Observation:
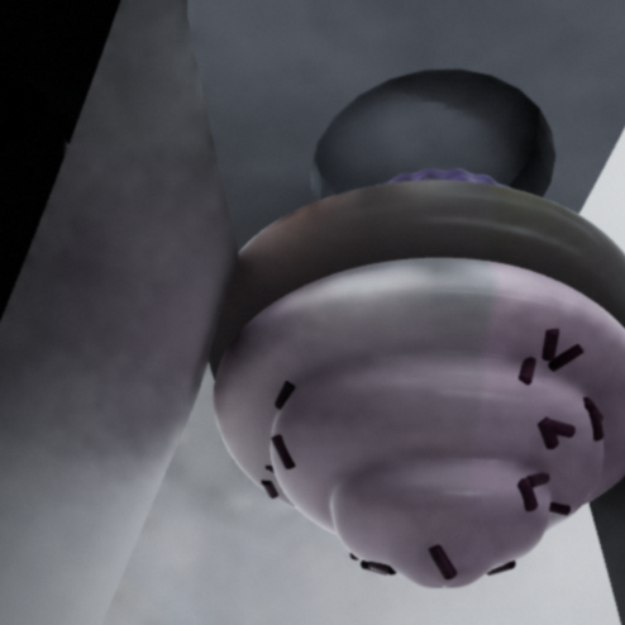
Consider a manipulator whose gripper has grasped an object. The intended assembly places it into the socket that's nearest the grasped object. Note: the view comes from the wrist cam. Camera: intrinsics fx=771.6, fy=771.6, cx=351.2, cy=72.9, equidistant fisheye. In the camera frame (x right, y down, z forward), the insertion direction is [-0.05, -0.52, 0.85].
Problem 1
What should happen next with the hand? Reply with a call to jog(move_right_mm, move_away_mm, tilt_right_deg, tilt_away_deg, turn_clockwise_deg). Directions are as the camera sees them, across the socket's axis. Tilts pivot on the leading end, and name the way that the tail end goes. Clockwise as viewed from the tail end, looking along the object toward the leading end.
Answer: jog(1.7, 2.9, 5, 7, 0)
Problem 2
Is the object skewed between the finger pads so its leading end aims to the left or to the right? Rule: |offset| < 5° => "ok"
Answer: ok
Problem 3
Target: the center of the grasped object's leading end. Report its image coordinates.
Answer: (438, 248)
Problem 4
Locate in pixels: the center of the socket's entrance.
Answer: (435, 175)
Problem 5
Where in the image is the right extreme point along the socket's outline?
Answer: (555, 149)
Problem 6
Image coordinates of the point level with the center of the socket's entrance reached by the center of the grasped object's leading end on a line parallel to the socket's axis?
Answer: (422, 164)
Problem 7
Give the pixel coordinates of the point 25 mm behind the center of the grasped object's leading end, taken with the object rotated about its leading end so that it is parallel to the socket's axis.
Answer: (465, 389)
